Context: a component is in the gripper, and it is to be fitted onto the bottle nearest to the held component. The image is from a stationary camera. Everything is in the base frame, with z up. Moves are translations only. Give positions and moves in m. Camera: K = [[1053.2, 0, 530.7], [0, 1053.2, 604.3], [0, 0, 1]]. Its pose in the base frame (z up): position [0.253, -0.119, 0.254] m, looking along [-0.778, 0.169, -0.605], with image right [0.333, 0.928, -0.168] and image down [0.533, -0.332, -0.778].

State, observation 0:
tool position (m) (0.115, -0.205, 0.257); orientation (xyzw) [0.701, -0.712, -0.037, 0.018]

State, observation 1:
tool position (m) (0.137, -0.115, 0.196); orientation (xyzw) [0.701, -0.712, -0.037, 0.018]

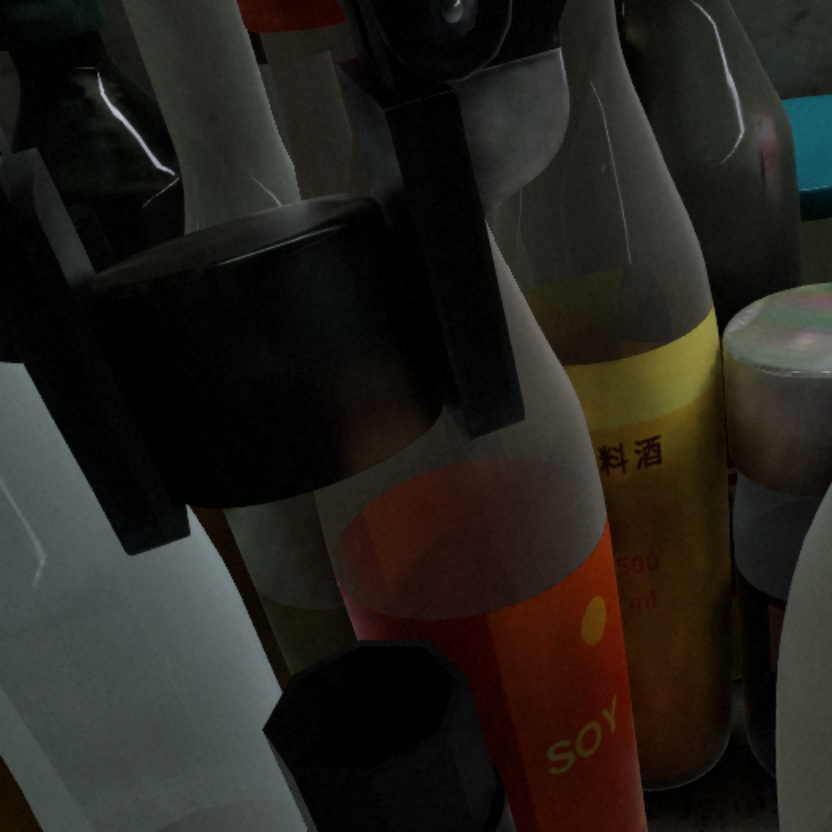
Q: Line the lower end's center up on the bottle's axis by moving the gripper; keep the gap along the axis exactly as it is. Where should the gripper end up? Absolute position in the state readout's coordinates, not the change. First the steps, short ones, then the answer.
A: Now at (0.137, -0.115, 0.196)
Move by (0.006, -0.004, 0.000)
x: 0.137 + 0.006 = 0.143
y: -0.115 - 0.004 = -0.119
z: 0.196 + 0.000 = 0.196
Answer: (0.143, -0.119, 0.196)

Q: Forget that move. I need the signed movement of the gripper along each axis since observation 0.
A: (0.022, 0.090, -0.061)
